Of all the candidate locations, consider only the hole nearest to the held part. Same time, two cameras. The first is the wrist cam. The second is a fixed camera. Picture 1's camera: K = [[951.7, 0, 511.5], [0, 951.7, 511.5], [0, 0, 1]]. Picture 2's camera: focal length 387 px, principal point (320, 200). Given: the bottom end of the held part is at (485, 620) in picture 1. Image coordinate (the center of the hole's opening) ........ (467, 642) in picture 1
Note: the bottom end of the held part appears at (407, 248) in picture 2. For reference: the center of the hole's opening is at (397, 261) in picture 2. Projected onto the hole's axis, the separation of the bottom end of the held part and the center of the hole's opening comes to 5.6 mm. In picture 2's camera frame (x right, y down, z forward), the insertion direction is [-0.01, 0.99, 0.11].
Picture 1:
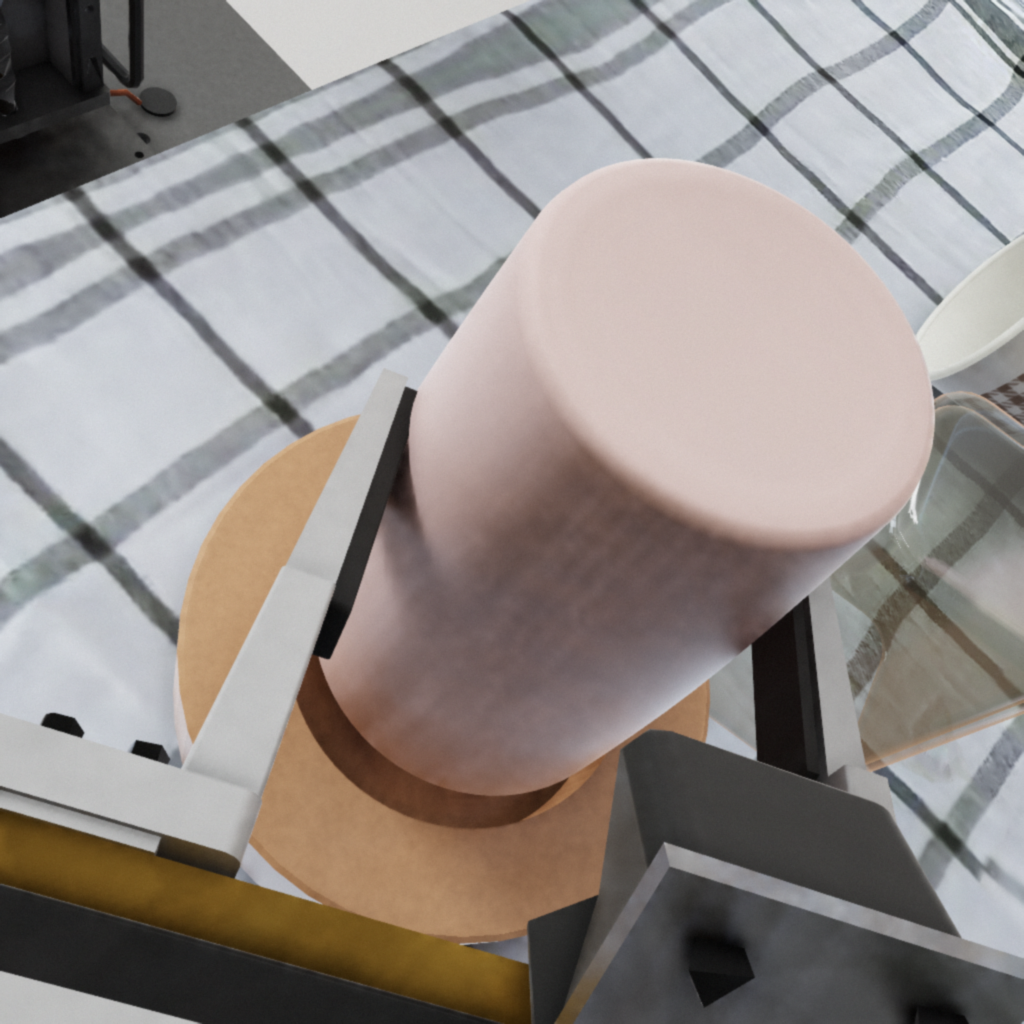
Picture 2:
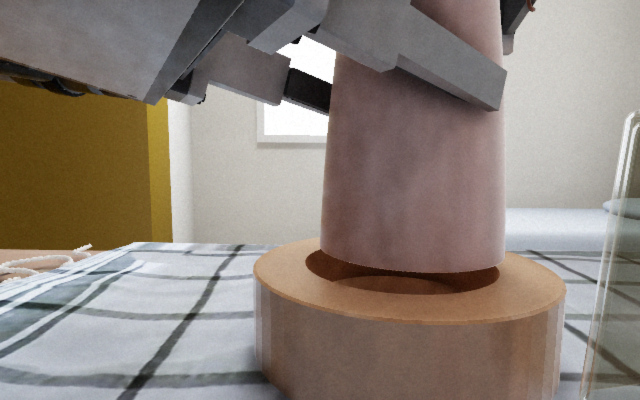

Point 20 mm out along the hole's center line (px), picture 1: (496, 613)
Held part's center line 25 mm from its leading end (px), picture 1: (523, 578)
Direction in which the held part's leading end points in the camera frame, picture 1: [-0.32, 0.43, 0.84]
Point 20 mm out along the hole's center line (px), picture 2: (399, 215)
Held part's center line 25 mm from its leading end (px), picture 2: (409, 190)
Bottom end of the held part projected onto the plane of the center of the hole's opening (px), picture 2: (407, 261)
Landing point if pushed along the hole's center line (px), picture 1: (477, 628)
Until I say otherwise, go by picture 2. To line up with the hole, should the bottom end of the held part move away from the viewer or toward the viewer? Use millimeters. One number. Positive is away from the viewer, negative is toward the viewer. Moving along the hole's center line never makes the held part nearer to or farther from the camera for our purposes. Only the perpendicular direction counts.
-1.6
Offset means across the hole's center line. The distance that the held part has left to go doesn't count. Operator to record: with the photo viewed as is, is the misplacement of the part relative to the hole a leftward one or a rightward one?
Rightward
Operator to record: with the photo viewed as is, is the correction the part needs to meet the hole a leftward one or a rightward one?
Leftward
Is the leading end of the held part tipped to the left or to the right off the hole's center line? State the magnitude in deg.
0.4° left
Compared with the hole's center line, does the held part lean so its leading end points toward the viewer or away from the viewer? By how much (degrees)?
1.0° toward
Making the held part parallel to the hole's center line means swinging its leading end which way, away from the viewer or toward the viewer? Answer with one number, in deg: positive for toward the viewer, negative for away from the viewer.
-1.0
